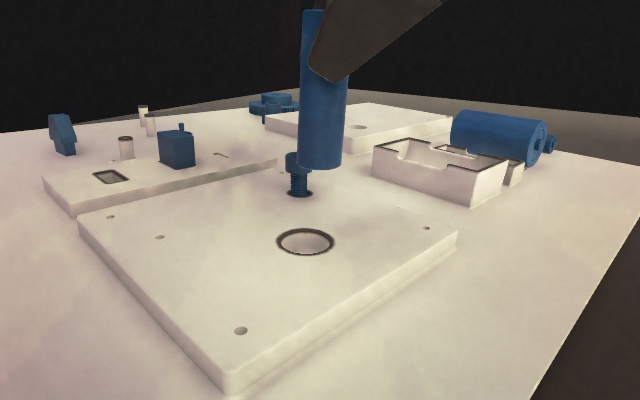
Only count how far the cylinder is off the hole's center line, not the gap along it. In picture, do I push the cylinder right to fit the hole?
No
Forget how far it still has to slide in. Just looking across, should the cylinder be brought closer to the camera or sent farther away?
closer
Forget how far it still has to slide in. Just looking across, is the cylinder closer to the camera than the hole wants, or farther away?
farther away
